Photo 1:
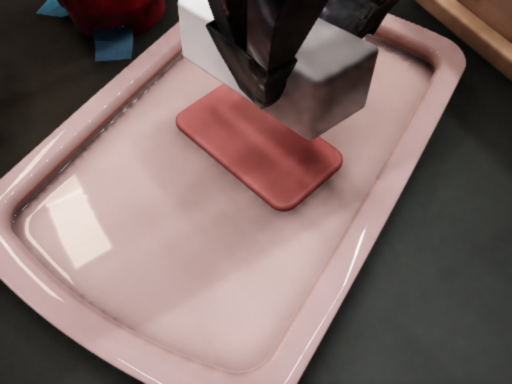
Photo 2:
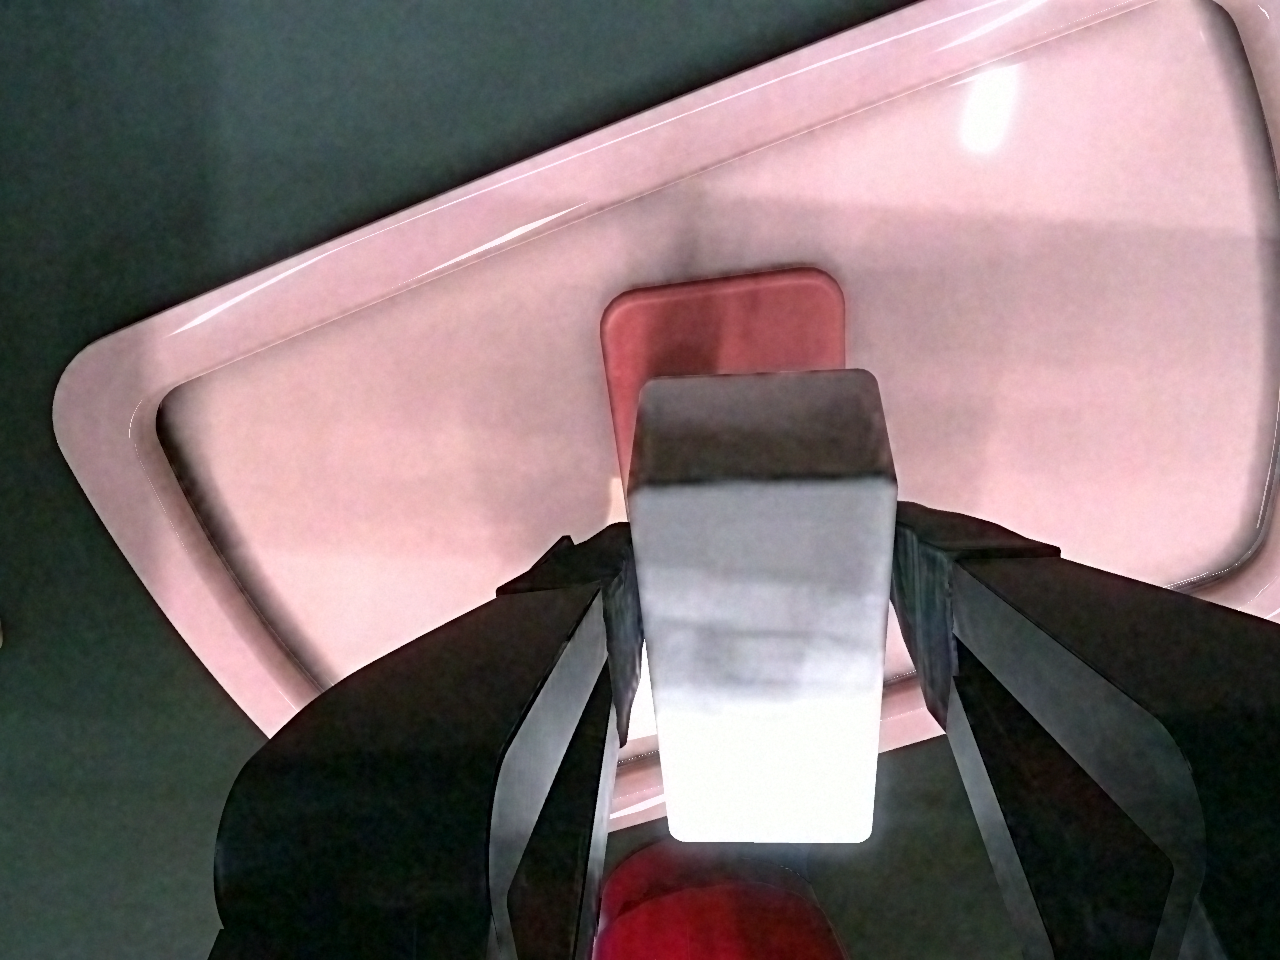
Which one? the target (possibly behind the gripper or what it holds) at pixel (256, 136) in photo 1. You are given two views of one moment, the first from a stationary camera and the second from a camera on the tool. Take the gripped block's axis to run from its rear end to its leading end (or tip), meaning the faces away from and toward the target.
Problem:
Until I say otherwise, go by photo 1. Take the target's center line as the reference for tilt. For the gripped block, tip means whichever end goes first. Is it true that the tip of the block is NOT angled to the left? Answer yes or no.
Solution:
no
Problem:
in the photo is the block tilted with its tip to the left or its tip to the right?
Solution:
left
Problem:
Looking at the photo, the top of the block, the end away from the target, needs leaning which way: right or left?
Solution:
left
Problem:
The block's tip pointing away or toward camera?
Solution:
toward
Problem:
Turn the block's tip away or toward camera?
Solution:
away
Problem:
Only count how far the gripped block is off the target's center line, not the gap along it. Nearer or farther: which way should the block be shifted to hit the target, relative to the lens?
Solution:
Farther
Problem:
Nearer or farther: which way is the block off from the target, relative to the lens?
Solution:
Nearer
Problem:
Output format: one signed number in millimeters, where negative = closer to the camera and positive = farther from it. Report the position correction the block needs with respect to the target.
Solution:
5
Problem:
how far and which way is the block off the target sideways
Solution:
6 mm right
